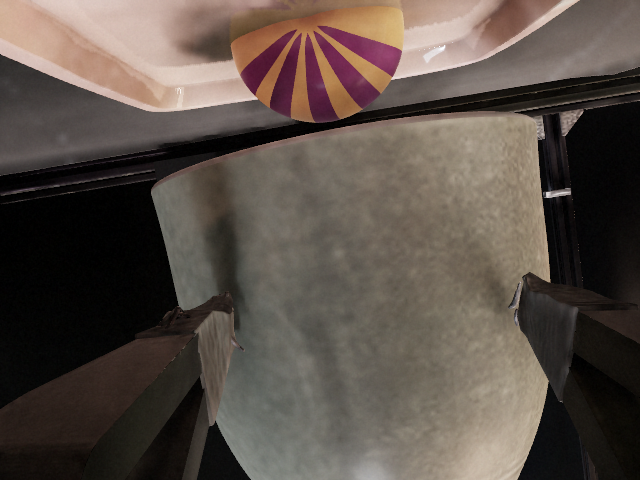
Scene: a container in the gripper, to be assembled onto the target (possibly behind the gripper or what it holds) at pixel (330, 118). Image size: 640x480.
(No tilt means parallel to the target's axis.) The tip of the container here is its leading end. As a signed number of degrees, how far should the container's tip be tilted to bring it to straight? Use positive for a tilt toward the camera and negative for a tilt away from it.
+6°
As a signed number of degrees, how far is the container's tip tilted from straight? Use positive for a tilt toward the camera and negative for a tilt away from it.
-6°
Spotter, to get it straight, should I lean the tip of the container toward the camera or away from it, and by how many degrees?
Toward the camera, 6°
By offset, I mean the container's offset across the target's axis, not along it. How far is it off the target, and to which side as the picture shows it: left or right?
1.8 mm to the right
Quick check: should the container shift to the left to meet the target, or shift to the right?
It should shift to the left.
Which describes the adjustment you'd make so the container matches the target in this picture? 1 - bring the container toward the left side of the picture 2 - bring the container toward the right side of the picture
1
